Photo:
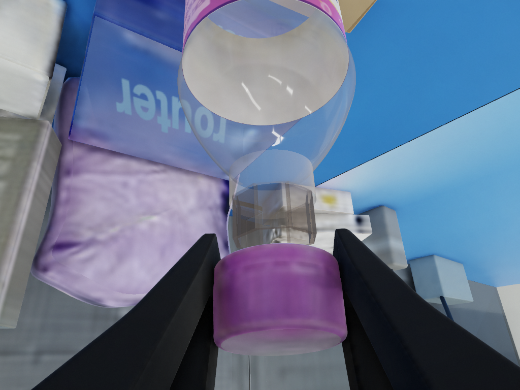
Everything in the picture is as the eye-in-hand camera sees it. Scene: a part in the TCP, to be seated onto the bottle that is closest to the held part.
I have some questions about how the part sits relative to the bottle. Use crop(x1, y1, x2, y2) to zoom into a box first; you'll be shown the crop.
crop(160, 170, 380, 390)
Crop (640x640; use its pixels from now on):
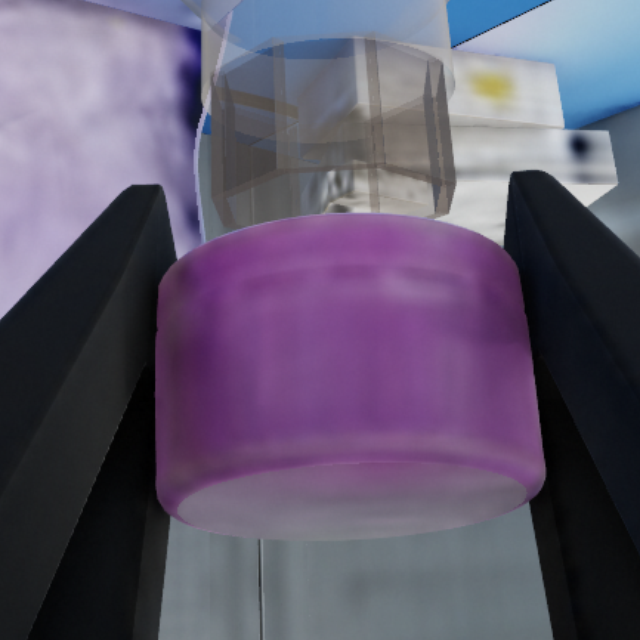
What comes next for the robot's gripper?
Tilt the part's tail end 9° away from the viewer, pivoting on its leading end. Move the part 11 mm away from the viewer. Then guide it straight on.
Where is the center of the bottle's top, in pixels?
(334, 206)
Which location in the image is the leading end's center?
(337, 292)
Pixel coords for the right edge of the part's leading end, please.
(517, 281)
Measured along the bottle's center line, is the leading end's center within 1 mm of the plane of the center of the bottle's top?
No
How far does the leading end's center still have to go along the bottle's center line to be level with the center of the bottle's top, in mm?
11 mm
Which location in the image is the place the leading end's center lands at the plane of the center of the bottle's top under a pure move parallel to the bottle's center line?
(330, 169)
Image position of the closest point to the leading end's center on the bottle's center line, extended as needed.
(341, 318)
